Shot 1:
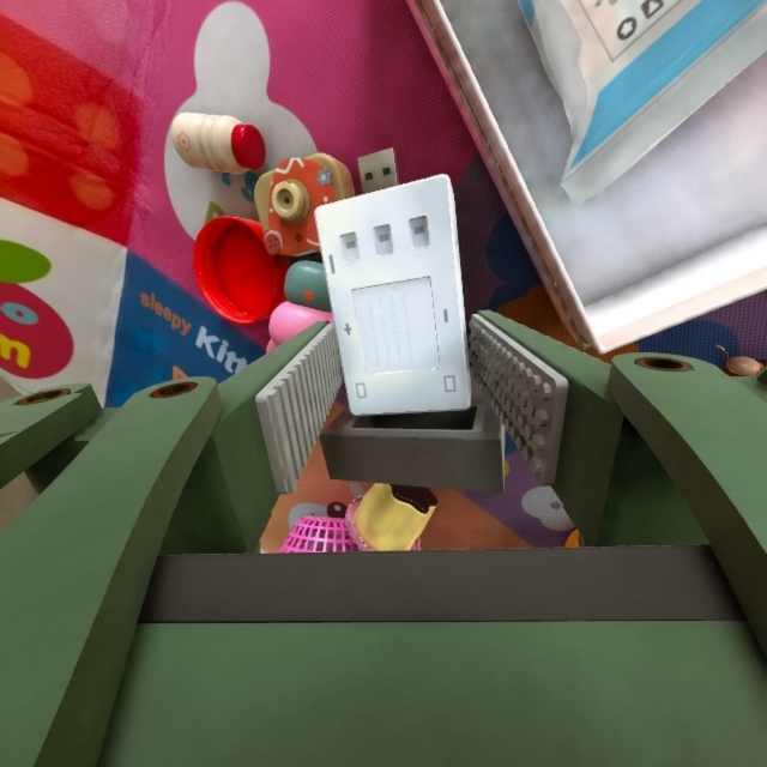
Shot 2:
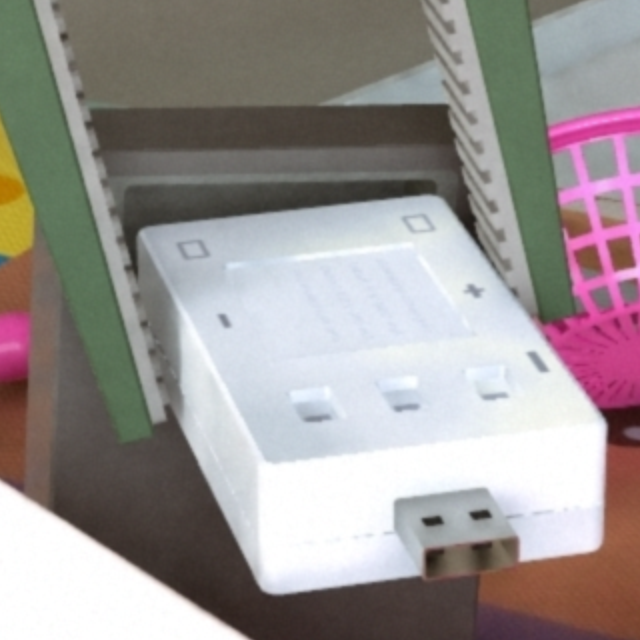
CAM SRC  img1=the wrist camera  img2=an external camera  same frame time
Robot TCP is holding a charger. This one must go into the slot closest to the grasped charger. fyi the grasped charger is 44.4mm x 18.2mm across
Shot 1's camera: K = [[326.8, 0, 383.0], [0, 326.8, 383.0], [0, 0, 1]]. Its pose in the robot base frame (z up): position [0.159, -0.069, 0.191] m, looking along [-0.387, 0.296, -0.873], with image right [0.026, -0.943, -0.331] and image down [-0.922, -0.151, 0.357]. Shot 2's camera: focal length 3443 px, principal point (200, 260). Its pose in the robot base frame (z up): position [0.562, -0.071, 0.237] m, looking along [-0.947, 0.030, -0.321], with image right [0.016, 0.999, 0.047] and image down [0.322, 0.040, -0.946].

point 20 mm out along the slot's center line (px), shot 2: (313, 293)
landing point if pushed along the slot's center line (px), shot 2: (282, 257)
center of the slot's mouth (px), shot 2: (278, 246)
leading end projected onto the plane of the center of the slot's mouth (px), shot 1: (413, 415)
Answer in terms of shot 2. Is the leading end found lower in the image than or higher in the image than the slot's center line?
lower
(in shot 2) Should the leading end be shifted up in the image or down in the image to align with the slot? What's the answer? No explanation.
up
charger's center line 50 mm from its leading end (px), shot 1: (393, 270)
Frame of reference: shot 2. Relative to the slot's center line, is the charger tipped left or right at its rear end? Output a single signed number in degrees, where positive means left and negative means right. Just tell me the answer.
-1
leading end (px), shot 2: (288, 266)
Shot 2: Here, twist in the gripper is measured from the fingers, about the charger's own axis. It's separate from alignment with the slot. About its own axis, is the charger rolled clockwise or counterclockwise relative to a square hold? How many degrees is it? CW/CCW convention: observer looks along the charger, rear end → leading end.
clockwise, 13°
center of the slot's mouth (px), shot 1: (413, 416)
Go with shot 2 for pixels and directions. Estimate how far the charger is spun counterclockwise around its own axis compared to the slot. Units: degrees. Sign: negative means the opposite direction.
5
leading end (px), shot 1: (412, 405)
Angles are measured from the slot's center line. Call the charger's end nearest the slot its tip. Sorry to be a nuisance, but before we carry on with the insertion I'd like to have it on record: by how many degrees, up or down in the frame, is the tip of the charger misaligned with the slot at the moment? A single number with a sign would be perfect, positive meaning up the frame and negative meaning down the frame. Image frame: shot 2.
+5°
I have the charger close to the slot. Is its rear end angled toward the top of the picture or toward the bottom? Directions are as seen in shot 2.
Bottom
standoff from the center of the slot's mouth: 4 mm
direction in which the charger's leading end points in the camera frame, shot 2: [-0.23, -0.41, 0.88]
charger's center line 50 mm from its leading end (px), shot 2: (386, 426)
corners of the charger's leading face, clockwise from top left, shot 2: (134, 225), (439, 190), (437, 306), (138, 342)
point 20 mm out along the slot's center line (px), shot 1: (406, 367)
